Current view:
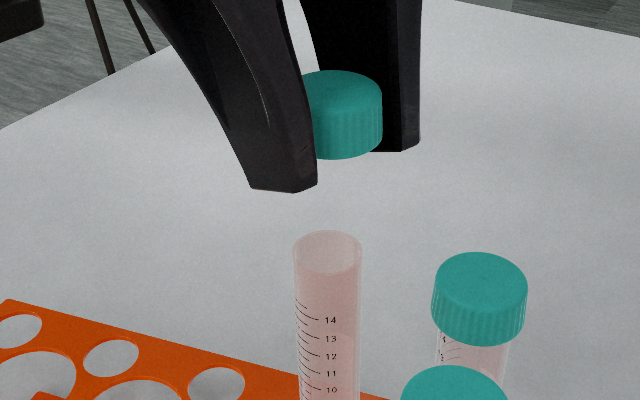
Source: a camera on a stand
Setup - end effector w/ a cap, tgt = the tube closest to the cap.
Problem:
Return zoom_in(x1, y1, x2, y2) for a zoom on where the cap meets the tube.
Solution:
zoom_in(190, 20, 490, 320)
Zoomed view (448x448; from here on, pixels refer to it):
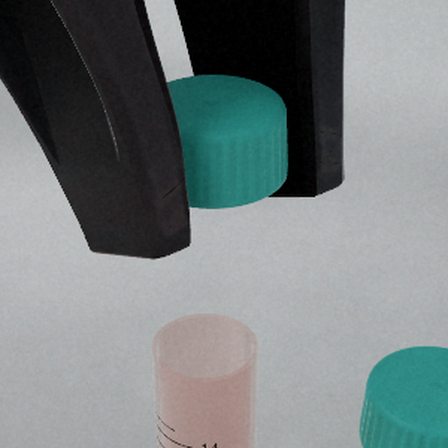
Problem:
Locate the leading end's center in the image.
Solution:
(212, 171)
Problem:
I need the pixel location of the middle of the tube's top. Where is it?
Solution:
(205, 345)
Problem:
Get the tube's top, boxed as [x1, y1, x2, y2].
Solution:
[151, 313, 258, 380]
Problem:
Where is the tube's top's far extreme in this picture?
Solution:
(205, 312)
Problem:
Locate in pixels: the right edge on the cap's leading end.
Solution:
(287, 171)
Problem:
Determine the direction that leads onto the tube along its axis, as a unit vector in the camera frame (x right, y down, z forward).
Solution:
[0.01, 0.82, 0.57]
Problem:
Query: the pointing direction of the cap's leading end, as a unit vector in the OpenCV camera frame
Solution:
[0.01, 0.83, 0.56]
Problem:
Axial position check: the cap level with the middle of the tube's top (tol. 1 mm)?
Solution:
No
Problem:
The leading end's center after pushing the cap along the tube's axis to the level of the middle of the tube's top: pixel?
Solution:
(212, 340)
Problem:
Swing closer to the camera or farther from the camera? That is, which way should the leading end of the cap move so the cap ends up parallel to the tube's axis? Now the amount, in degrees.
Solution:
0 deg
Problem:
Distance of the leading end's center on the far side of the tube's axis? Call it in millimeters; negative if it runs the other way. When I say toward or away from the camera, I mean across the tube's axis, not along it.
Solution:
1
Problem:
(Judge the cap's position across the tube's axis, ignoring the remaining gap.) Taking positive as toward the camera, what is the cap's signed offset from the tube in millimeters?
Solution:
-1 mm
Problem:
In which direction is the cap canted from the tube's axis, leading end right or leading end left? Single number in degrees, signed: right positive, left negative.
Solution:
0
